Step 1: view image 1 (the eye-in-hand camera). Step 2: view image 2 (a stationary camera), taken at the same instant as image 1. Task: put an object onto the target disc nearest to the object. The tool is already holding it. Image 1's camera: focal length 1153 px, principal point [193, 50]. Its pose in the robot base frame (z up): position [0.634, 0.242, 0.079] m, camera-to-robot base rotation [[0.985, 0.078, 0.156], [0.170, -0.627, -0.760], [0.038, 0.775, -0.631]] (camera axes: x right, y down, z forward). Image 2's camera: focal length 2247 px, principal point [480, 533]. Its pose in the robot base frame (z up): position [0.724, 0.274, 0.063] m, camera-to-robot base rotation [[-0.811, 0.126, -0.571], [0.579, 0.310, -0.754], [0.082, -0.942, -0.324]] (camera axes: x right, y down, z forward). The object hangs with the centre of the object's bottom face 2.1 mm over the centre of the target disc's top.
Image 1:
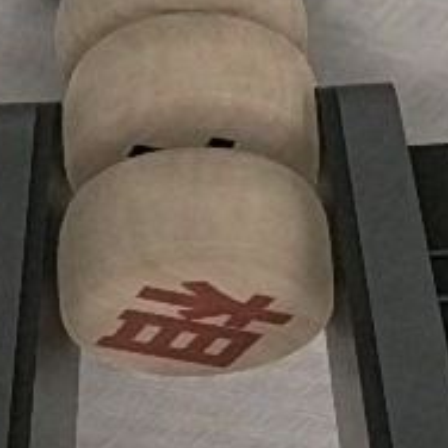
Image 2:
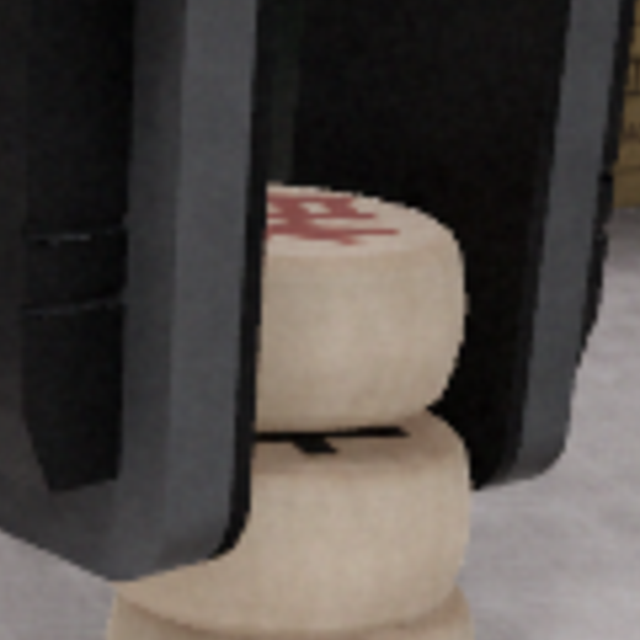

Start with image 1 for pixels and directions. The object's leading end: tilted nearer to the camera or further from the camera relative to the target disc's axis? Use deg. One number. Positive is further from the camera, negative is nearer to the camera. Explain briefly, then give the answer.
Leading end at [193, 214]
10 mm back along its center line: [197, 315]
If it were straight, that would be at [197, 316]
The difference has a component of 0.9 px nearer to the camera
At about 5.3 px/mm, that's 0.9 / 5.3 = 0.2 mm
Its back end leans asin(0.2 / 10) = 1° that way, so its leading end points further from the camera
Final answer: 1

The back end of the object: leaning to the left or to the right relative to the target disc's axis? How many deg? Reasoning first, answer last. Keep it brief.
Leading end at [193, 214]
10 mm back along its center line: [197, 315]
If it were straight, that would be at [197, 316]
The difference has a component of 0.1 px to the right
At about 11.74 px/mm, that's 0.1 / 11.74 = 0.0 mm
Its back end leans asin(0.0 / 10) = 0° that way
Final answer: 0°

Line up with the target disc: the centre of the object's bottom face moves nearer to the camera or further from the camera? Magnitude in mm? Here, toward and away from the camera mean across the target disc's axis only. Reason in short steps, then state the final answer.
Image 1: leading end at [193, 214], target disc at [195, 180]
Image 2: leading end at [267, 381], target disc at [287, 422]
Let g be the gap along the axis, d the offset away from image 1's camera, and s the offset to the right in image 1
s ≈ -0.4 mm
In image 1 it looks 3.1 mm out along the axis: 0.84 g + 0.54 d = 3.1
In image 2 it looks -1.4 mm across the axis (right is positive): -0.68 d - 0.73 s = -1.4
Solving: g = 2.1 mm, d = 2.5 mm
Final answer: 2.5 mm nearer
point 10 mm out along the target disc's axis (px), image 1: [200, 280]
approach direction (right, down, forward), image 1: [-0.04, -0.78, 0.63]
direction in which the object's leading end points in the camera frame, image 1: [-0.04, -0.76, 0.64]
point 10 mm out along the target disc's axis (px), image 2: [295, 270]
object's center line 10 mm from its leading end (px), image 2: [277, 229]
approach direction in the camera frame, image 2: [-0.08, 0.94, 0.32]
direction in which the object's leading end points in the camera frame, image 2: [-0.09, 0.94, 0.34]
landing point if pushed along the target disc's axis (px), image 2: [265, 412]
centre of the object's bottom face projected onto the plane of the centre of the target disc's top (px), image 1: [192, 195]
